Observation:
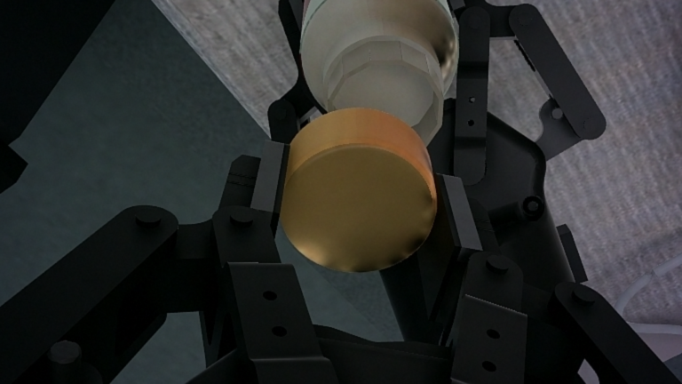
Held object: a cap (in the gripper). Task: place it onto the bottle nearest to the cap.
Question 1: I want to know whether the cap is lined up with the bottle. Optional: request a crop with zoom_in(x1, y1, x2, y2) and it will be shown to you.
zoom_in(210, 0, 500, 290)
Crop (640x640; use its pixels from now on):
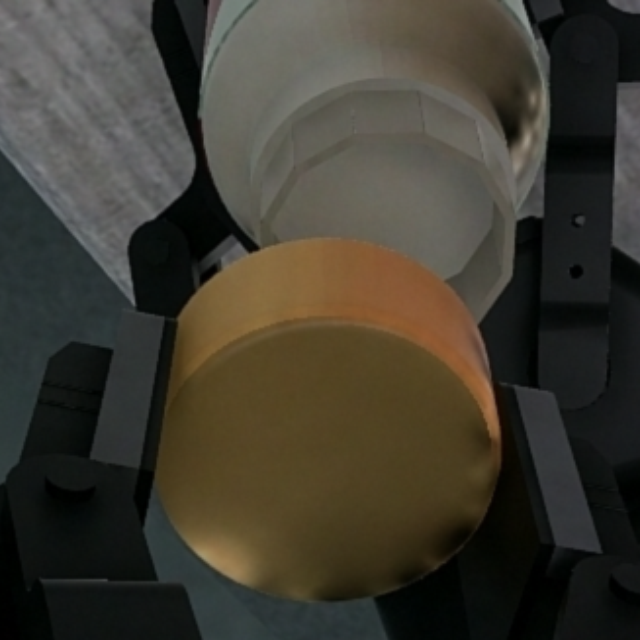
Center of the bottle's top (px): (387, 251)
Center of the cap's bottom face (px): (324, 386)
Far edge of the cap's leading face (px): (334, 521)
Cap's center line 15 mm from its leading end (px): (326, 452)
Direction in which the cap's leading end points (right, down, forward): [0.00, -0.53, 0.85]
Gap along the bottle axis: 24.5 mm
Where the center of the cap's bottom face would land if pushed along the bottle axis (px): (321, 286)
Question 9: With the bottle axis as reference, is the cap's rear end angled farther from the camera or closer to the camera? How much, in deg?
Closer, 3°
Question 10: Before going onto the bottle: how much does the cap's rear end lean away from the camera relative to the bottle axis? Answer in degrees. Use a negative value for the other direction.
-3
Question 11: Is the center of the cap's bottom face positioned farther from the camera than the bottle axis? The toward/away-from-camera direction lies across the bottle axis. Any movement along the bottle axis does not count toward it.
Yes
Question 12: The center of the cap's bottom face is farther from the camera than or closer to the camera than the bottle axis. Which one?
Farther
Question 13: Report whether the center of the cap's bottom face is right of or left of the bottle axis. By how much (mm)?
Left, 9.3 mm
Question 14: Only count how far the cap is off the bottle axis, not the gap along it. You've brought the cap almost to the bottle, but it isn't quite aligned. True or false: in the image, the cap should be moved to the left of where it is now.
False
